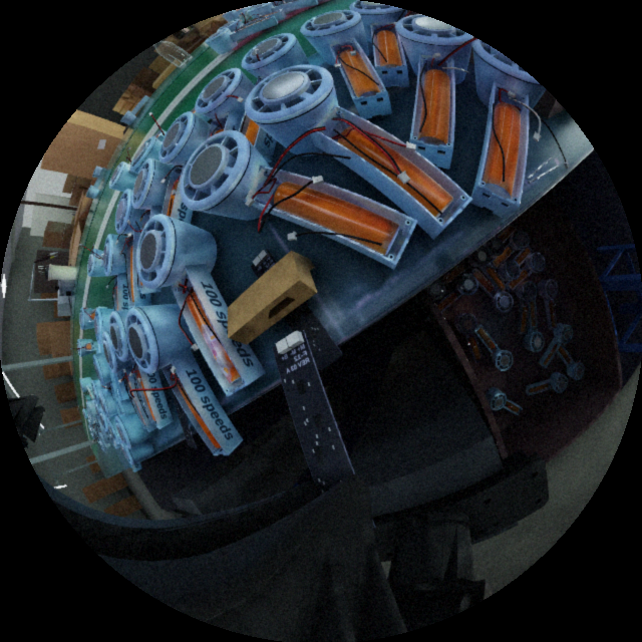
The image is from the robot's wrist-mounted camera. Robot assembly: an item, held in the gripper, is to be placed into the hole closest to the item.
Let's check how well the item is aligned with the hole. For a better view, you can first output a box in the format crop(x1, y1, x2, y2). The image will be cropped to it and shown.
crop(110, 110, 450, 450)
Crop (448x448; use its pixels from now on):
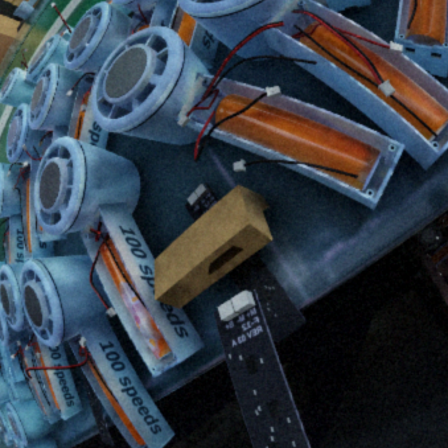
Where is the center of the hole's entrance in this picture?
[221, 260]
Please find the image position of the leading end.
[229, 300]
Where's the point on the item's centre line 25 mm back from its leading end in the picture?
[250, 367]
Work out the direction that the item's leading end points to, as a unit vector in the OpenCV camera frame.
[-0.32, -0.84, 0.43]
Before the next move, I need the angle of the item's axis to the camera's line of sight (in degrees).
65.6
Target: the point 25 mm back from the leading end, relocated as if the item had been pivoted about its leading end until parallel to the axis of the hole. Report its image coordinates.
[244, 366]
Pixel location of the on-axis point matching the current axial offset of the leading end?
[231, 308]
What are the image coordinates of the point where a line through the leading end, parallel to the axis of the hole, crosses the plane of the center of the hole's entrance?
[219, 250]
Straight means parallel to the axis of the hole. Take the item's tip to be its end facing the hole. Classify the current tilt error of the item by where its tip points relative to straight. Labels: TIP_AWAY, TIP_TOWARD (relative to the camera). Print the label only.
TIP_TOWARD
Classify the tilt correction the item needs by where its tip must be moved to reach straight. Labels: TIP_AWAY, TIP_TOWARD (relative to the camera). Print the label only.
TIP_AWAY
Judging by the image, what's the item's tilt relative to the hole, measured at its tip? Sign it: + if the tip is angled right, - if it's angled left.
-3.5°
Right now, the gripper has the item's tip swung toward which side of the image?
Left
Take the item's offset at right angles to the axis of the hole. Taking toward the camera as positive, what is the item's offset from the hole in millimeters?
6.0 mm
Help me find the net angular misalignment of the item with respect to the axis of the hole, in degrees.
9.0
